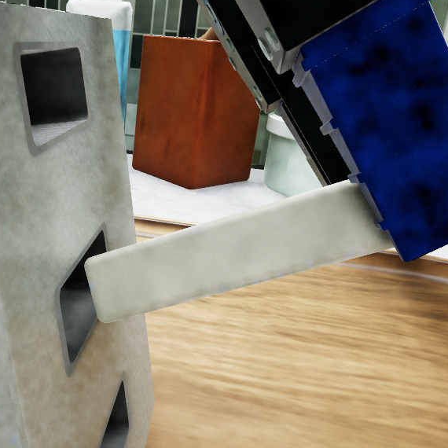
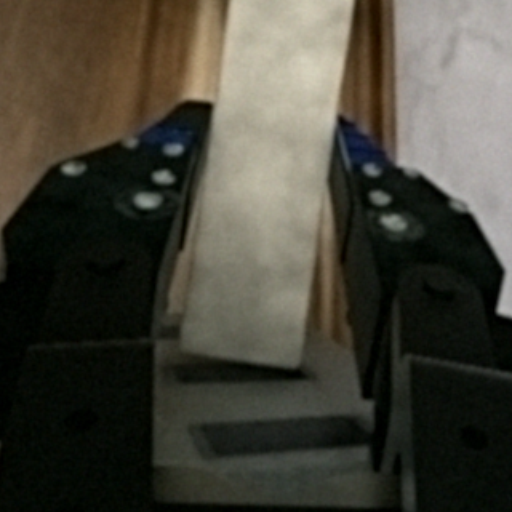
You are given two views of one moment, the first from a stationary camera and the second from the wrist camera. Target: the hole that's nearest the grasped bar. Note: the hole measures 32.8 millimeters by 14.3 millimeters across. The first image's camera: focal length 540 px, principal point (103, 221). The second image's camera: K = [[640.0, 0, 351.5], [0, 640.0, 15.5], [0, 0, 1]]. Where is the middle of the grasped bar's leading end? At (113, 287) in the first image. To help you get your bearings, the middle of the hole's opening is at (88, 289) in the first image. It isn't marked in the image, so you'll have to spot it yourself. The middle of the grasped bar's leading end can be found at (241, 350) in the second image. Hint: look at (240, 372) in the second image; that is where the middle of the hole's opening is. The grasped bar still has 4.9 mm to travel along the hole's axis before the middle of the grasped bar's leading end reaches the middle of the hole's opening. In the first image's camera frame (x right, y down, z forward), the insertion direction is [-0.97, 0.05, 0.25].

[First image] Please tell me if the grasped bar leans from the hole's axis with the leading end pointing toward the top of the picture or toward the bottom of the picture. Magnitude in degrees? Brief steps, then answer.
Leading end at (113, 287)
30 mm back along its center line: (267, 244)
If it were straight, that would be at (274, 284)
The difference has a component of 40.2 px toward the top of the picture
At about 5.58 px/mm, that's 40.2 / 5.58 = 7.2 mm
Its back end leans asin(7.2 / 30) = 14° that way, so its leading end points toward the bottom of the picture
=> down, 14°
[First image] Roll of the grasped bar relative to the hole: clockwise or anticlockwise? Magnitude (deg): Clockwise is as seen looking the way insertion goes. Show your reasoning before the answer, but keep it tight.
Across its leading end, its midline runs from (105, 259) to (121, 316)
Matched to the hole, that would run from (102, 261) to (123, 313)
So it's rolled about 22° clockwise
=> clockwise, 22°
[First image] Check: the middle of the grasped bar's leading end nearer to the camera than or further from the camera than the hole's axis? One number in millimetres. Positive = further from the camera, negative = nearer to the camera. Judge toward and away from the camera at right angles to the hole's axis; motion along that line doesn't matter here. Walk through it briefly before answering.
The first image: leading end at (113, 287), hole at (88, 289)
The second image: leading end at (241, 350), hole at (240, 372)
Let g be the gap along the axis, d the offset away from the first image's camera, and s the offset downward in the first image
s ≈ -0.1 mm
In the first image it looks 4.8 mm out along the axis: 0.96 g + 0.28 d = 4.8
In the second image it looks -0.3 mm across the axis (right is positive): -0.99 d + 0.14 s = -0.3
Solving: g = 4.9 mm, d = 0.3 mm
=> +0.3
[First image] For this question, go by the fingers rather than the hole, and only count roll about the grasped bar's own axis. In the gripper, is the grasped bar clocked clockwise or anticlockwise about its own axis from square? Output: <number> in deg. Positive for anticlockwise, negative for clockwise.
-8
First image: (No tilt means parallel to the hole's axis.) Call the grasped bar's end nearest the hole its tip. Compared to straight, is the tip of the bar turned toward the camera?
No
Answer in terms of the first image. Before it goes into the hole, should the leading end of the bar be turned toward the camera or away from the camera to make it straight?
toward
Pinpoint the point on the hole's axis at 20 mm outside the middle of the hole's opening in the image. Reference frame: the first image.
(191, 287)
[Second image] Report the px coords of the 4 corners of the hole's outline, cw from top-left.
(168, 364), (292, 362), (311, 379), (178, 384)
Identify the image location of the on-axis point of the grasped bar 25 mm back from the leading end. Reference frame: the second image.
(255, 252)
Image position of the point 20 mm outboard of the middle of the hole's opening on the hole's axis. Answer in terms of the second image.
(250, 286)
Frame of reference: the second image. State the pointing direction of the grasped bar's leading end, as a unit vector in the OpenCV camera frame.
[-0.15, 0.99, 0.00]
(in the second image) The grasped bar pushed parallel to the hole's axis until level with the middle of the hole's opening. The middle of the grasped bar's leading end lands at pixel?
(238, 372)
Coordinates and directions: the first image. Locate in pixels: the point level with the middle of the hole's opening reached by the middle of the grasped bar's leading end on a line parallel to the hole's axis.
(89, 288)
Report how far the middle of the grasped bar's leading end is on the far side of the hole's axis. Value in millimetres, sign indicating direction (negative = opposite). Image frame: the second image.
-0.1
